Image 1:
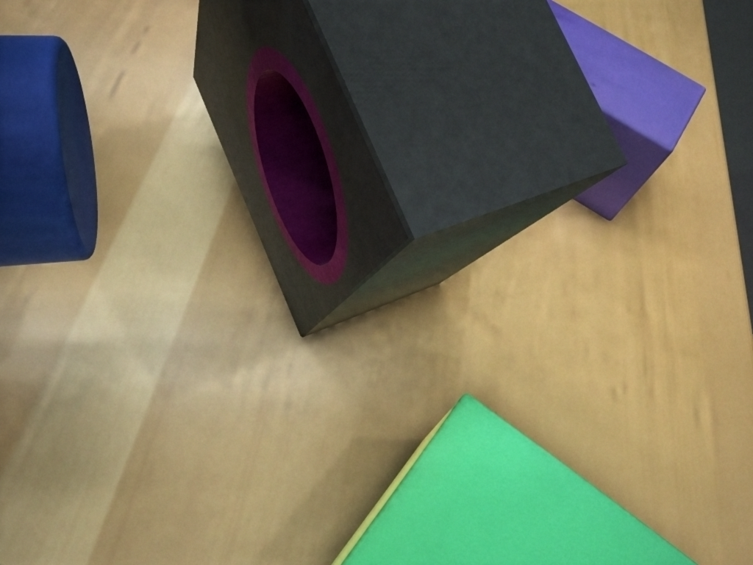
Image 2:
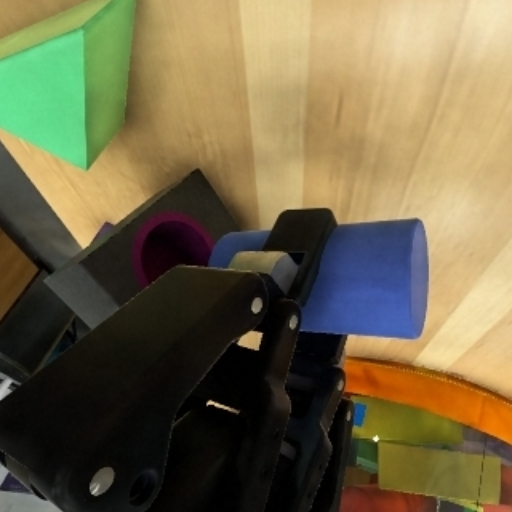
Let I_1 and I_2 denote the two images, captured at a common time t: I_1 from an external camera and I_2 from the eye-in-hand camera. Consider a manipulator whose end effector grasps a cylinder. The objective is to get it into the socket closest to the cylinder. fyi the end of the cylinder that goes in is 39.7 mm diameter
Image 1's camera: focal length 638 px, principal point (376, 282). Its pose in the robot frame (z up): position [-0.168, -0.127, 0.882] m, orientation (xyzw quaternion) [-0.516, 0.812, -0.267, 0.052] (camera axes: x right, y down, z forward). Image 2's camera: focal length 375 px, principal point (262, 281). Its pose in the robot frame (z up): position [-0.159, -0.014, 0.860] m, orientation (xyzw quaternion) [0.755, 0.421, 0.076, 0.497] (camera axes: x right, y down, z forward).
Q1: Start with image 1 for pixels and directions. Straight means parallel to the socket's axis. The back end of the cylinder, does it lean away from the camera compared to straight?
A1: Yes
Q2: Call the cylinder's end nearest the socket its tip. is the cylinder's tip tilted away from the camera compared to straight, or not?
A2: no
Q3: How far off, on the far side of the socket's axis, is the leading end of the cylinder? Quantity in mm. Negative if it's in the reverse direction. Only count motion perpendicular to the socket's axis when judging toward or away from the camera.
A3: -4.7
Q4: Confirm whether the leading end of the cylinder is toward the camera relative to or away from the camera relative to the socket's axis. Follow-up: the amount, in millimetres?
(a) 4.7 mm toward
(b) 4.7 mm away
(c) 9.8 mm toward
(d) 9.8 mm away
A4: a
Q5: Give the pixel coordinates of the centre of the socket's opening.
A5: (292, 172)
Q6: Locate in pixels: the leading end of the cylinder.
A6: (80, 152)
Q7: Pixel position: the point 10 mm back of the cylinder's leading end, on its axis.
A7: (20, 153)
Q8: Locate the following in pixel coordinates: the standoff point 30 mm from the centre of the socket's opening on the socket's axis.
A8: (155, 210)
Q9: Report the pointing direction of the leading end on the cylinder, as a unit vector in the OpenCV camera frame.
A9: [0.96, -0.09, 0.27]
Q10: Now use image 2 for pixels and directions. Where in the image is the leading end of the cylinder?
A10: (234, 279)
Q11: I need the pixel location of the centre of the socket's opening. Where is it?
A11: (180, 262)
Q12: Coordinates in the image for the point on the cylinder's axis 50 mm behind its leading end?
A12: (347, 280)
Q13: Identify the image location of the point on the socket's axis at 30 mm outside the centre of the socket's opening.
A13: (217, 250)
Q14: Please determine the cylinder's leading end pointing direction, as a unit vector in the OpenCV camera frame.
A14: [-0.85, -0.02, 0.52]
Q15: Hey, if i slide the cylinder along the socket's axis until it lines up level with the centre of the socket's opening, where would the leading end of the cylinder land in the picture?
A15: (182, 291)
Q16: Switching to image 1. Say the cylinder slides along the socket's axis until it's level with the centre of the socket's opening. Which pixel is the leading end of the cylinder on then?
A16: (280, 104)
